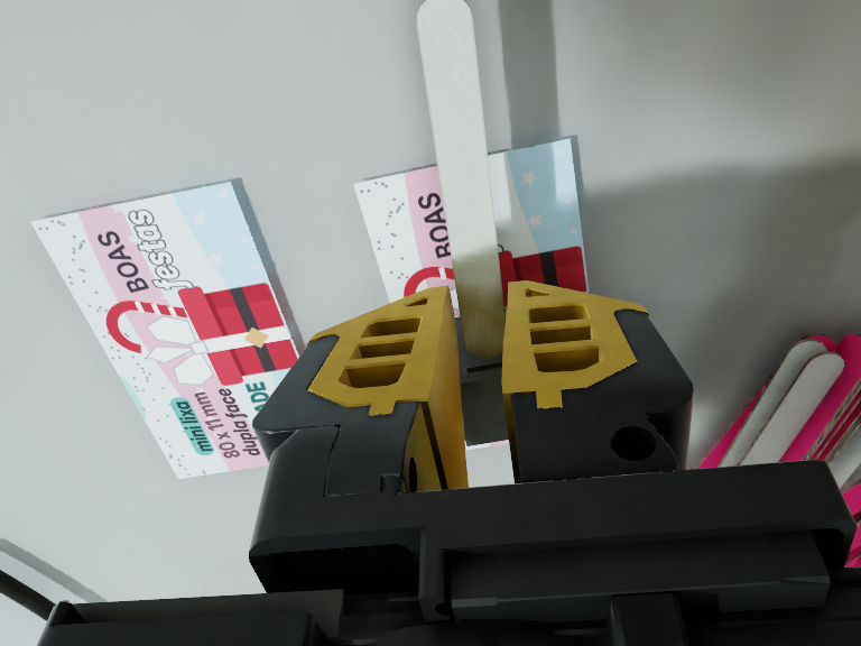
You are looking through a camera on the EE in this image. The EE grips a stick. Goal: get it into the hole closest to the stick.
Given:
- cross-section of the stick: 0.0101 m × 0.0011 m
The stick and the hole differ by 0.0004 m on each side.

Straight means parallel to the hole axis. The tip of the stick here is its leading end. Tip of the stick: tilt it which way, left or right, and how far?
4.3° to the right

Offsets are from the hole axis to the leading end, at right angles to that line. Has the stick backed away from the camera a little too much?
Yes

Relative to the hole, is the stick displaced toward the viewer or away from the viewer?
Away from the viewer
